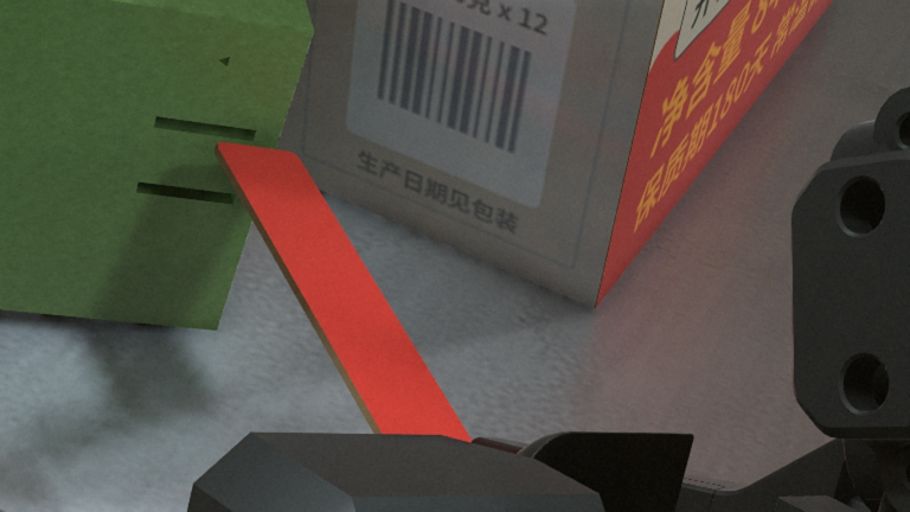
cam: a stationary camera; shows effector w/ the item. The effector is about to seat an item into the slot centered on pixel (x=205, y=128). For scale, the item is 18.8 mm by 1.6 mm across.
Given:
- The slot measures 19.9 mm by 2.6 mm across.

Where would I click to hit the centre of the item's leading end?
(253, 149)
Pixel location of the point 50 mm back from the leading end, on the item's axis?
(360, 330)
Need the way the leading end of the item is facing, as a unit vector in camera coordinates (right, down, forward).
[-0.44, -0.67, 0.60]
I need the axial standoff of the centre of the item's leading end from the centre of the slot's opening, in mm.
7.7 mm
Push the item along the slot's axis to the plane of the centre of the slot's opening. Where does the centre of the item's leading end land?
(248, 126)
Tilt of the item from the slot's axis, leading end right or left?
left
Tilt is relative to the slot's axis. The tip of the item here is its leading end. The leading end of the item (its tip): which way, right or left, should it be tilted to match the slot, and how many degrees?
Right, 13°
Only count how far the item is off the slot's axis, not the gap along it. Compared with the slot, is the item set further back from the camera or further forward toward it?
Further back
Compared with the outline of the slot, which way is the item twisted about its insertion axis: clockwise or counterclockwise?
It's twisted clockwise.
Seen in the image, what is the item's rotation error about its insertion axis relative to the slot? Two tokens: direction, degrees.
clockwise 11
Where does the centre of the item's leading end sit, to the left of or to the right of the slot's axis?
right
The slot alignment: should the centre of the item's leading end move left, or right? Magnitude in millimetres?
left, 8.4 mm
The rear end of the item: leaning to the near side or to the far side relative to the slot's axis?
far side
